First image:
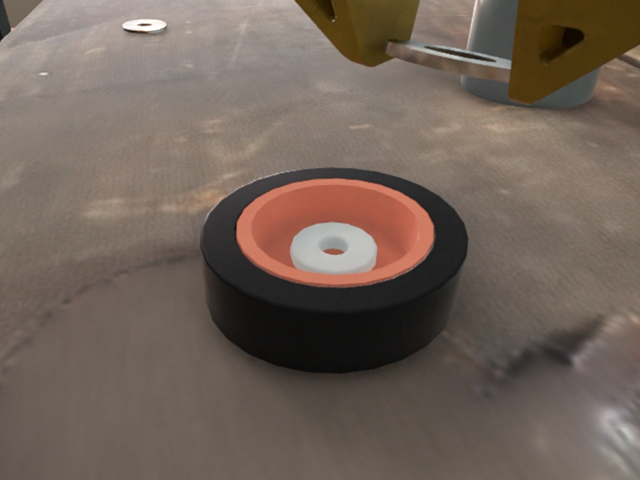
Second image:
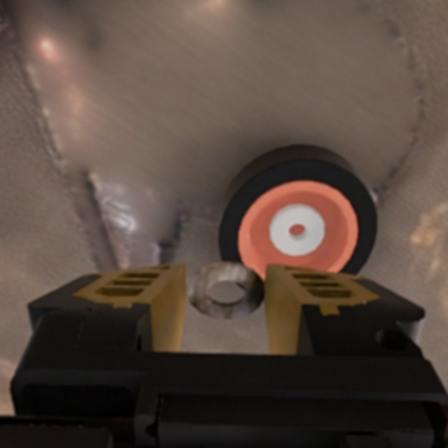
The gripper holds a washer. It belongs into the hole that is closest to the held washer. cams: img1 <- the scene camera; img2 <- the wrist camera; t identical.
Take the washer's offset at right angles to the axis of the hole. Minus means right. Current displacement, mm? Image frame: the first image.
-21.8 mm

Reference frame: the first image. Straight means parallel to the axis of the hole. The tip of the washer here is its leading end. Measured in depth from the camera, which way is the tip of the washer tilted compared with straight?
Toward the camera

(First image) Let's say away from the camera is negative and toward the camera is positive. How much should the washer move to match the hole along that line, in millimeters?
-22.7 mm

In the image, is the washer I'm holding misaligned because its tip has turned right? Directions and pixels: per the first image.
No

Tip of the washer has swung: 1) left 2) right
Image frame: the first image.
1
